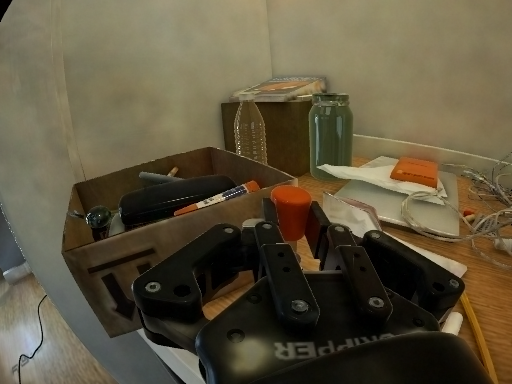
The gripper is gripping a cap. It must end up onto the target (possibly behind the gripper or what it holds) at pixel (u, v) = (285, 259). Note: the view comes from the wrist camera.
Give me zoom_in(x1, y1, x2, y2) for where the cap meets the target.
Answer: zoom_in(230, 190, 350, 310)
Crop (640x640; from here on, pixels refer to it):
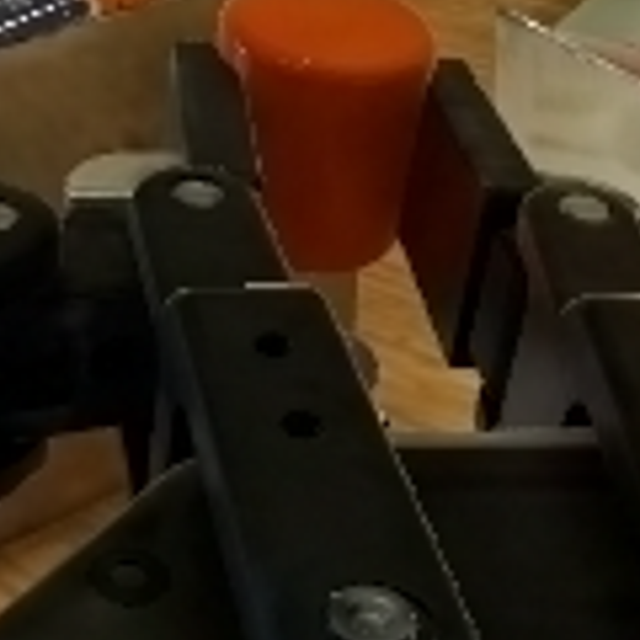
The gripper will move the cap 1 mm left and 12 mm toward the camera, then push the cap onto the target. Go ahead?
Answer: Not yet. Tilt the cap's upper end 10° left, pivoting on its lower end. Then make that move, and slide it straight on.
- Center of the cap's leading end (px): (297, 213)
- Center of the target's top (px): (294, 370)
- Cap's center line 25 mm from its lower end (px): (328, 40)
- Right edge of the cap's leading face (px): (398, 224)
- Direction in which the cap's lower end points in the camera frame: [-0.09, 0.89, 0.45]
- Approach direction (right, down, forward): [0.08, 0.91, 0.41]
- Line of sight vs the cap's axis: 56°
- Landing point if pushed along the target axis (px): (299, 313)
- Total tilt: 10°
